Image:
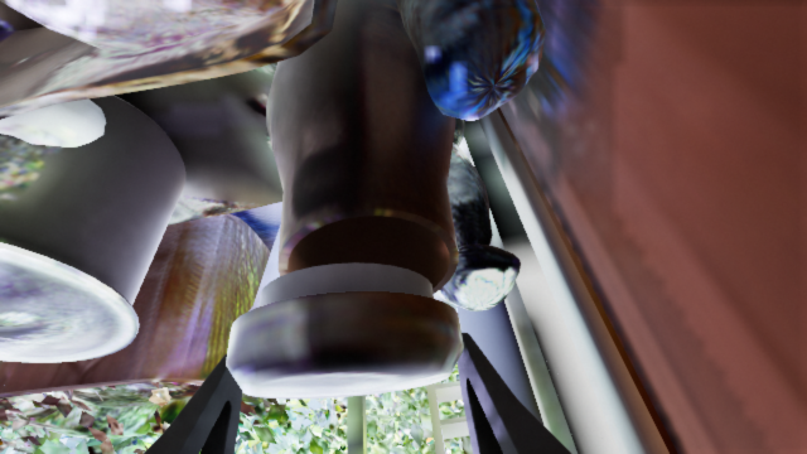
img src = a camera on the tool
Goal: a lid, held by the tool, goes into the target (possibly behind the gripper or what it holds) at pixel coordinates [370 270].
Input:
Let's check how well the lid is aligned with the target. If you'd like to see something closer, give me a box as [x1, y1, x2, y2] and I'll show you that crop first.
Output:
[120, 44, 530, 454]
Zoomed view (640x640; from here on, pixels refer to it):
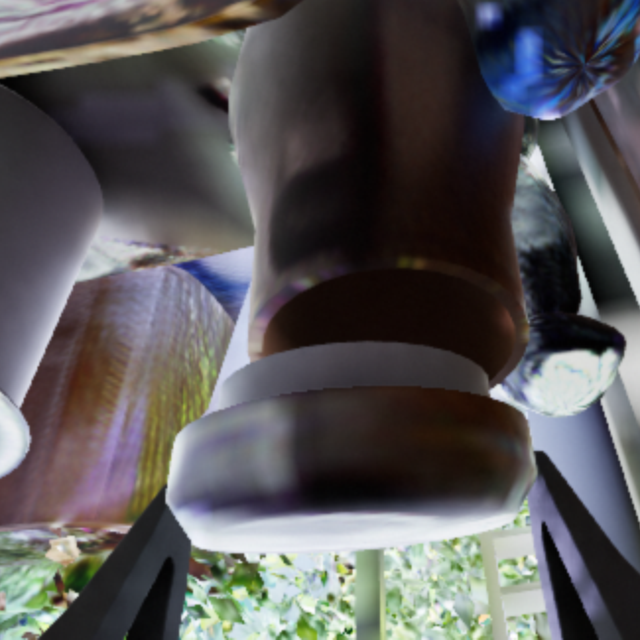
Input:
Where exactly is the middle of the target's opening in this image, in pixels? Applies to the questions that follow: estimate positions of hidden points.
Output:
(392, 353)
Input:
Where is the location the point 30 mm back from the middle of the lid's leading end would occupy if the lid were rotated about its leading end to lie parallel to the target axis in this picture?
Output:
(359, 517)
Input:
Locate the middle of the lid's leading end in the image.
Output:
(359, 396)
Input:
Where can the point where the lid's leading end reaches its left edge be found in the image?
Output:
(223, 404)
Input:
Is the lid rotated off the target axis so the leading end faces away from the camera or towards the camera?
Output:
towards
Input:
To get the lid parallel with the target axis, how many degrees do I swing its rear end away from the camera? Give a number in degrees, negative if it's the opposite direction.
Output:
-11
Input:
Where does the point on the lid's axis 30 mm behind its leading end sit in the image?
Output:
(361, 523)
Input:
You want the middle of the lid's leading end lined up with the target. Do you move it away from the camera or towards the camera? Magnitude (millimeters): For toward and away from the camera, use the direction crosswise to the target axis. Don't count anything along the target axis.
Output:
away, 8.9 mm
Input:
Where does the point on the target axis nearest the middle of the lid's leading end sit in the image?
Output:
(395, 412)
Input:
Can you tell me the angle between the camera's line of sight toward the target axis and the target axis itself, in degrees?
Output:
56°
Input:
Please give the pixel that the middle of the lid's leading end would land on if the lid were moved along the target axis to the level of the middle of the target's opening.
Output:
(358, 336)
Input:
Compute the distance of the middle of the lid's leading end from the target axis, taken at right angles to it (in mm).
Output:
12.8 mm
